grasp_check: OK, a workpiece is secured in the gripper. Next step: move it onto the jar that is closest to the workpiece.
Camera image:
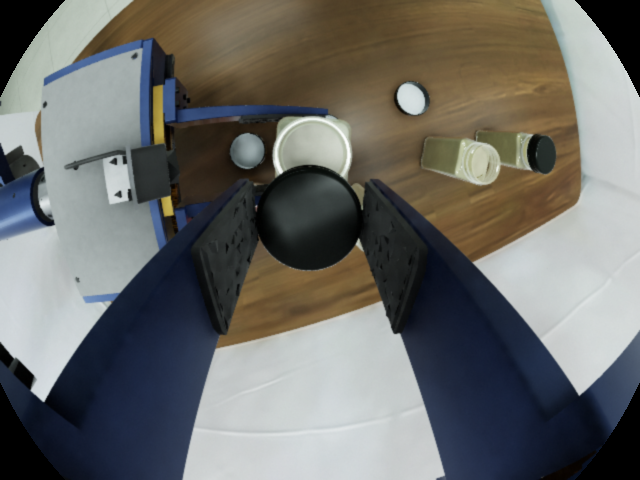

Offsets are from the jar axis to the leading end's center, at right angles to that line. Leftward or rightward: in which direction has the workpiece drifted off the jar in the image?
Leftward

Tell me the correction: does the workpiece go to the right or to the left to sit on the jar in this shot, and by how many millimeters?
To the right, 1 millimeter

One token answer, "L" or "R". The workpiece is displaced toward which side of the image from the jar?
L

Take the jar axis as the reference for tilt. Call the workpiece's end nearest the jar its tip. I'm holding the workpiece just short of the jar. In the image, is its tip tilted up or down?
Down

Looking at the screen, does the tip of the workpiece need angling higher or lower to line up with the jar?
Higher

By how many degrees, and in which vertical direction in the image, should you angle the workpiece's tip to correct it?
5° up

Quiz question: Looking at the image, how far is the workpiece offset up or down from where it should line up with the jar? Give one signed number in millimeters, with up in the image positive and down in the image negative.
-24 mm

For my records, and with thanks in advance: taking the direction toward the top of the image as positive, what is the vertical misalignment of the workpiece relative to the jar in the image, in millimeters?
-24 mm

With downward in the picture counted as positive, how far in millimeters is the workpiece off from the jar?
+24 mm
